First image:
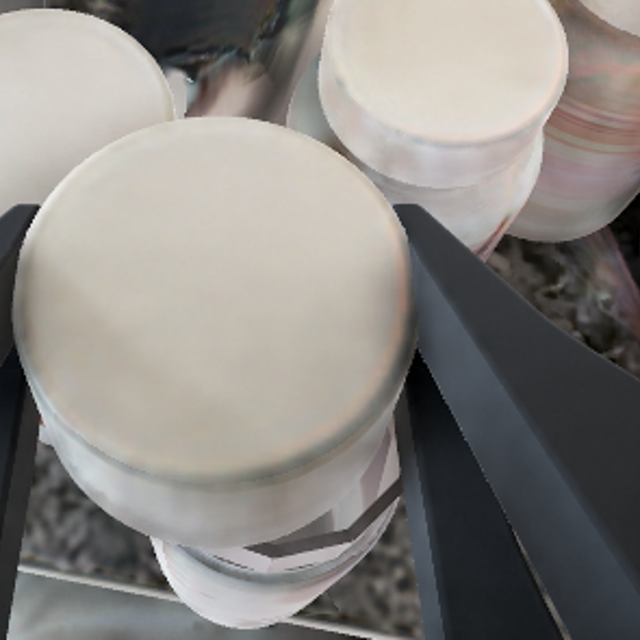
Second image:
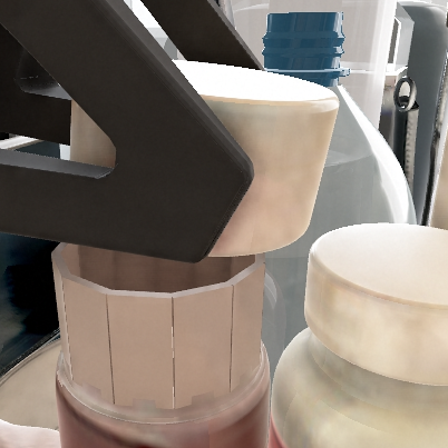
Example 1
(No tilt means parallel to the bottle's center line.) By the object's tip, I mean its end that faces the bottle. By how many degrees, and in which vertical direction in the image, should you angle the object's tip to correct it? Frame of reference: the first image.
8° up
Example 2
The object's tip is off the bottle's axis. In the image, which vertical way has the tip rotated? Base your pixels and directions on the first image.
Down
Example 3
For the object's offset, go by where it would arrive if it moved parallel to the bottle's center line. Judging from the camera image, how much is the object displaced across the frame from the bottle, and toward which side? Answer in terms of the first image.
7.3 mm toward the left
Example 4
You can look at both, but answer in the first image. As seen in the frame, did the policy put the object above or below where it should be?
Above
